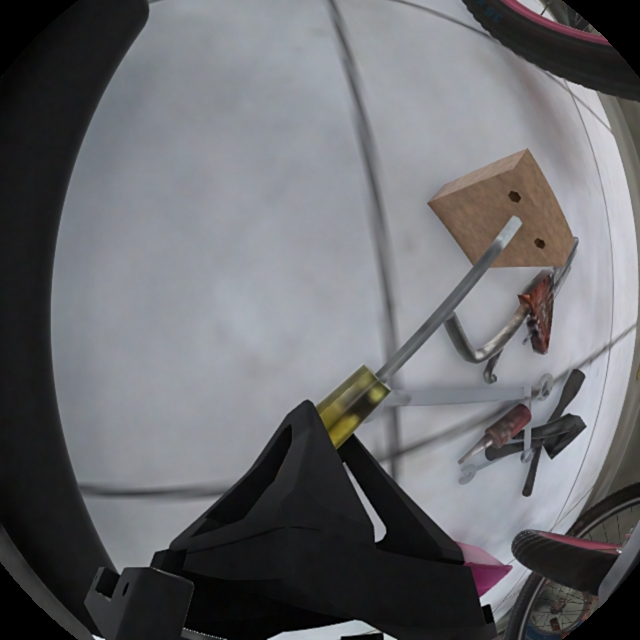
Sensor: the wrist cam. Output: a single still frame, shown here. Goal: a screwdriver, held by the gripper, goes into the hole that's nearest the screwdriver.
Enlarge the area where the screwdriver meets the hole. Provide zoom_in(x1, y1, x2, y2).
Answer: zoom_in(460, 150, 560, 250)
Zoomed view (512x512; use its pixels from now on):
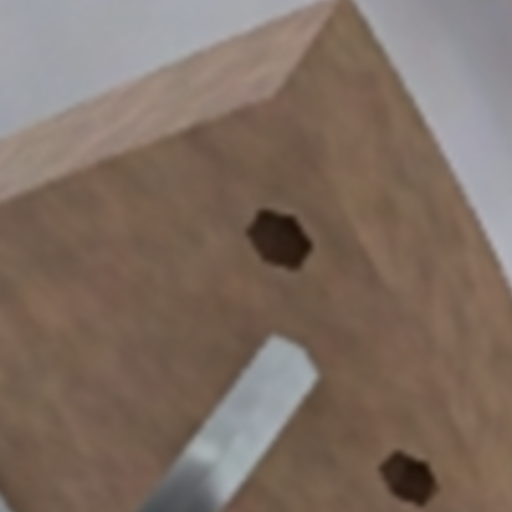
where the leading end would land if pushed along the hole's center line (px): (355, 250)
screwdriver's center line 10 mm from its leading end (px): (242, 429)
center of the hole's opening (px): (279, 239)

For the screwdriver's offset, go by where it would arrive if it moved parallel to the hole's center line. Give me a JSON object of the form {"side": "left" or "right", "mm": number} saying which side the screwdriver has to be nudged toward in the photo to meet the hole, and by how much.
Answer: {"side": "left", "mm": 7.2}

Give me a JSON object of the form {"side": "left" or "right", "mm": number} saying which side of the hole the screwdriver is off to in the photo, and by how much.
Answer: {"side": "right", "mm": 7.2}
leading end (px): (290, 362)

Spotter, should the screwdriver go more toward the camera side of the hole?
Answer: No

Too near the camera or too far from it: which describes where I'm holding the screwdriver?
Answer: Too near the camera.

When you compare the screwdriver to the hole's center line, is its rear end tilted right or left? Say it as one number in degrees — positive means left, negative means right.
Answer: 2.6

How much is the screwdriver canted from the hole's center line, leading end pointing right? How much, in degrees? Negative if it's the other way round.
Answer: 2.6

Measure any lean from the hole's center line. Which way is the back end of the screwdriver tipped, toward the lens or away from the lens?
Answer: Away from the lens
